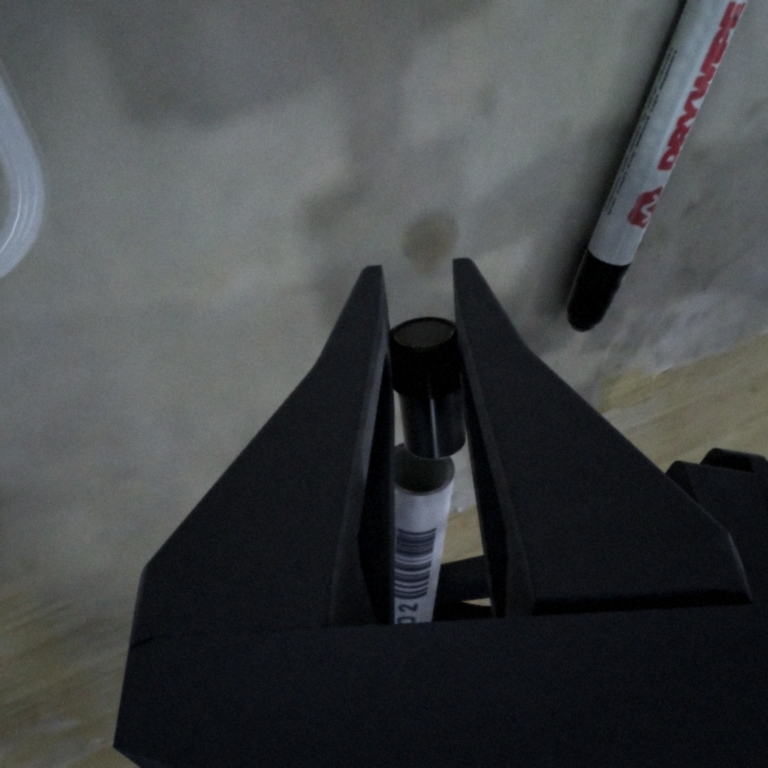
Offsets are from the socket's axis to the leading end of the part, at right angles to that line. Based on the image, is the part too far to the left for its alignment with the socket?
No
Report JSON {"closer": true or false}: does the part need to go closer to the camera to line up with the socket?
{"closer": true}
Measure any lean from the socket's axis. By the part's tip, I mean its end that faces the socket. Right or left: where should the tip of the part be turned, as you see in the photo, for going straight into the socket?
left
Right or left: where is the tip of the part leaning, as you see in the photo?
right
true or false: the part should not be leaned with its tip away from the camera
false
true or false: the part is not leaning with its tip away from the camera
true
